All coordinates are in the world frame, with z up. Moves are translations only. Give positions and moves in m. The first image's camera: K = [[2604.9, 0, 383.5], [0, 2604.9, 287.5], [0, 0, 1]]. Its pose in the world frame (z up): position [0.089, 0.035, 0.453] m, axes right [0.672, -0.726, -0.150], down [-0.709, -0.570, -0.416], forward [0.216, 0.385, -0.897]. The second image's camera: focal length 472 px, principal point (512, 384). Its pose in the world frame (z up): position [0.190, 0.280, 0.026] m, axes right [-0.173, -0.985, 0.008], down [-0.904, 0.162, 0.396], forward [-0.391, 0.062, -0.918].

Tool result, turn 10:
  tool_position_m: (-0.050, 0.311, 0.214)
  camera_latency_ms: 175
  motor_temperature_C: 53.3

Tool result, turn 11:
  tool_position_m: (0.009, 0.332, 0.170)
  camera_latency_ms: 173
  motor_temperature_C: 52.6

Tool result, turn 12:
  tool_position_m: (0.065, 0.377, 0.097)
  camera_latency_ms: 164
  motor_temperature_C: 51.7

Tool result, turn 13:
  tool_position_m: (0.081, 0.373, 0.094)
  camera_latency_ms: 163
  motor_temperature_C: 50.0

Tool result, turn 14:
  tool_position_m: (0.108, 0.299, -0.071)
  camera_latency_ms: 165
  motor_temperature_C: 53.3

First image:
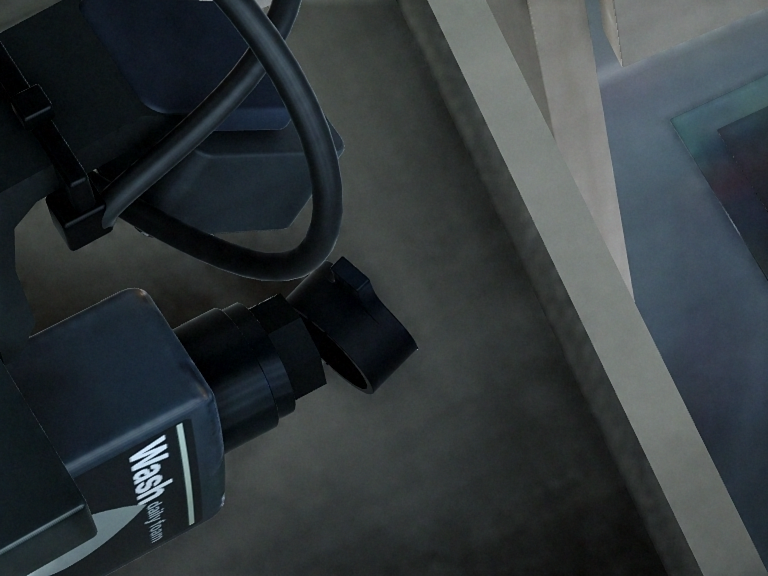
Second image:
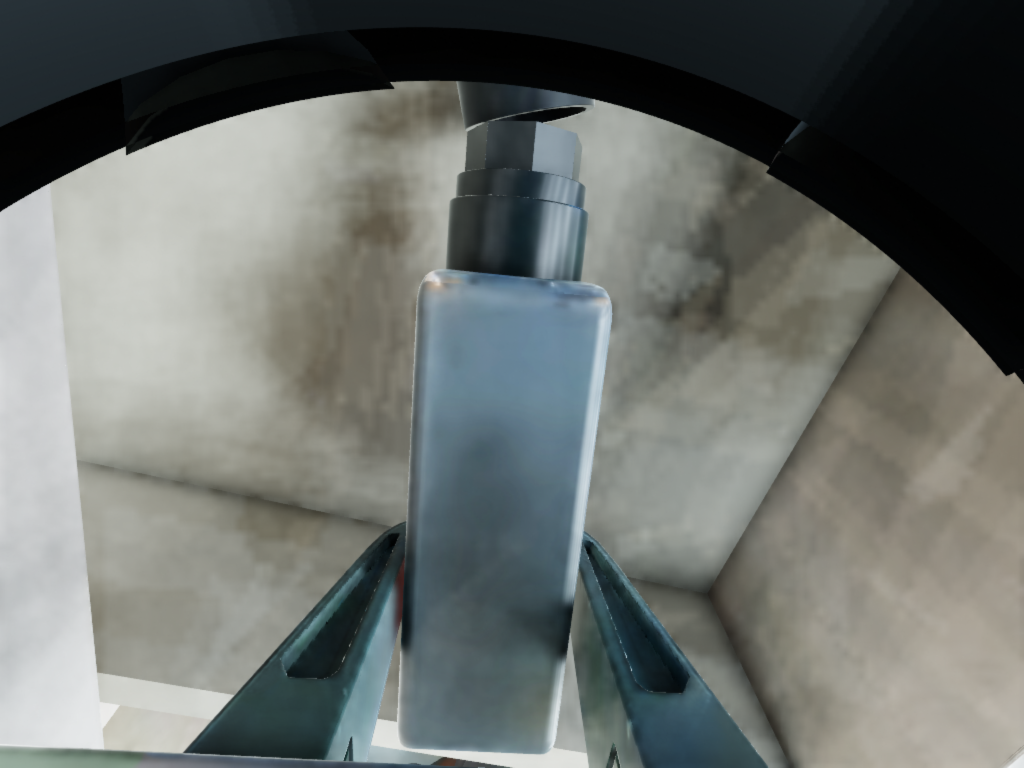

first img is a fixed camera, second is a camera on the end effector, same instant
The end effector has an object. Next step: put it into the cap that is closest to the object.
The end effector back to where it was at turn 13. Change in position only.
(-0.027, 0.074, 0.165)
